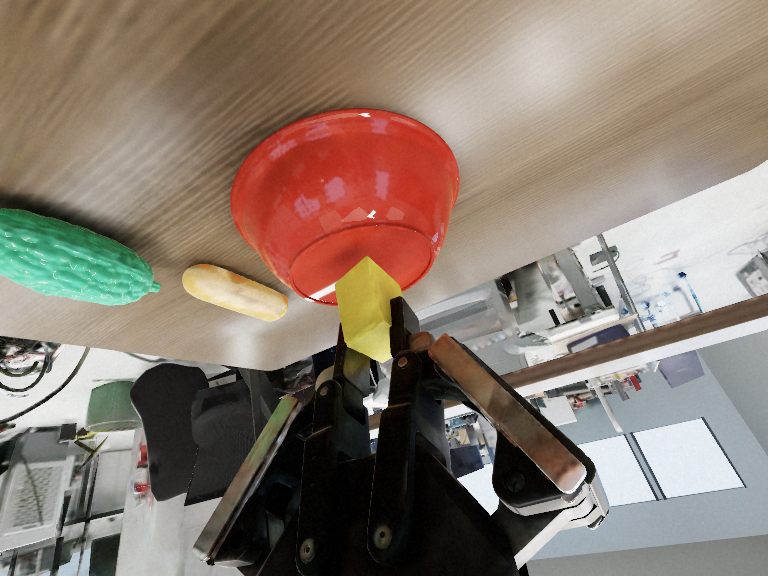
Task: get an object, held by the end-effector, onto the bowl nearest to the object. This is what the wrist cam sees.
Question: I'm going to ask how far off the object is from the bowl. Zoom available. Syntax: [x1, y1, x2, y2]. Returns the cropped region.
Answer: [200, 150, 480, 430]
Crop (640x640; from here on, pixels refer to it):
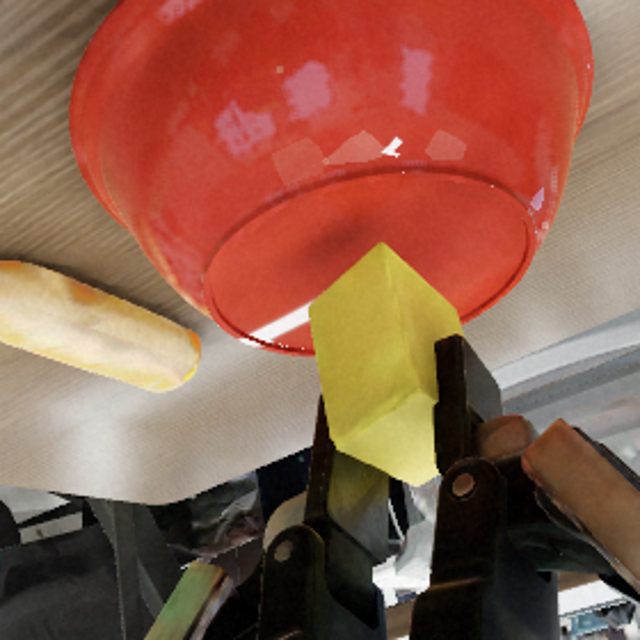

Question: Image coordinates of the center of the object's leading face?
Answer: (384, 307)

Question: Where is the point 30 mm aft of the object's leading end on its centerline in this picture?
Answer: (409, 415)

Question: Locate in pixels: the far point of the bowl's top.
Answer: (389, 343)

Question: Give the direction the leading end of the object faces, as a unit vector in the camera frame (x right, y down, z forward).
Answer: [-0.22, -0.83, 0.51]

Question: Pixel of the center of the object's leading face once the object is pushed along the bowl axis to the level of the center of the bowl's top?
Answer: (369, 235)

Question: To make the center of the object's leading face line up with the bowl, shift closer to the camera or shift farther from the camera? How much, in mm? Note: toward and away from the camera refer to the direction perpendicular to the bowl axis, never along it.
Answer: farther, 21.1 mm

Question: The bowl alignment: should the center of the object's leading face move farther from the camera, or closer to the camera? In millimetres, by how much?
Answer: farther, 21.1 mm

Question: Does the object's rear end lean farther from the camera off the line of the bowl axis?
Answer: no

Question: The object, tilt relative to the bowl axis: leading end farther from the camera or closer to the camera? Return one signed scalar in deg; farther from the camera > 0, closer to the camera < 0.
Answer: 4
